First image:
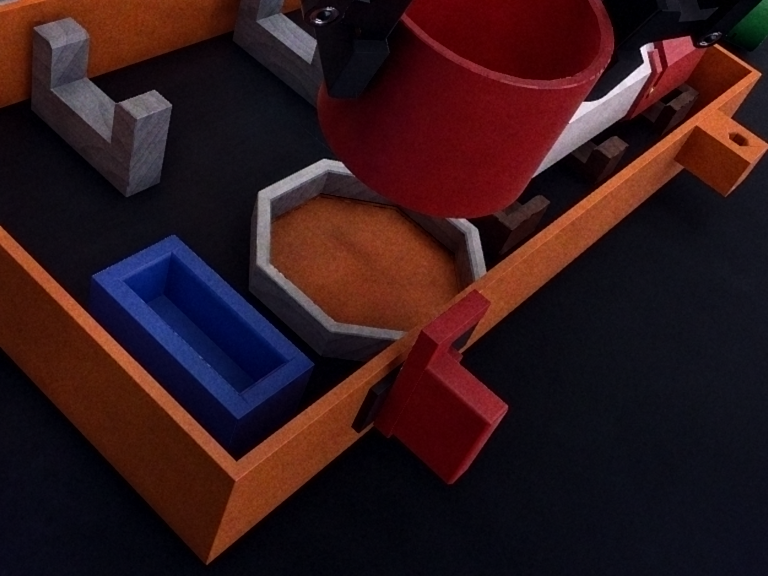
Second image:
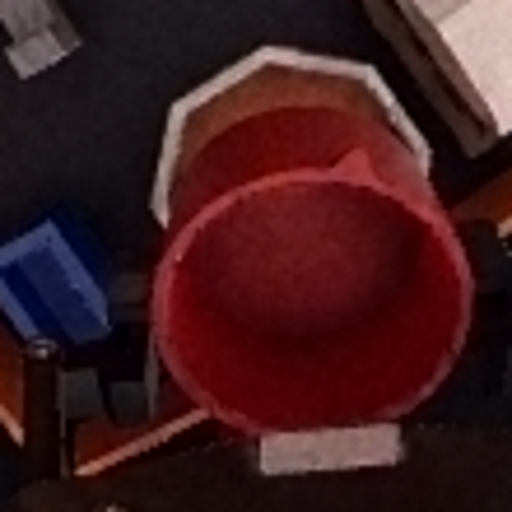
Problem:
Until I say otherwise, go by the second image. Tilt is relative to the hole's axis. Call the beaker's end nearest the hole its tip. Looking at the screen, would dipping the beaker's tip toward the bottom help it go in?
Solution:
Yes
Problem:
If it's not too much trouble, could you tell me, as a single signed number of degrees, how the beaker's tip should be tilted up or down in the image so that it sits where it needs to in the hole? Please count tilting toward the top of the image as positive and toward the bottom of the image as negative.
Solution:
-6°
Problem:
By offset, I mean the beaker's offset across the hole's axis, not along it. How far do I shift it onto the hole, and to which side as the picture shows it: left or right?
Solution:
0.7 mm to the left
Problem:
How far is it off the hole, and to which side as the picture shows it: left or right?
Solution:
0.7 mm to the right
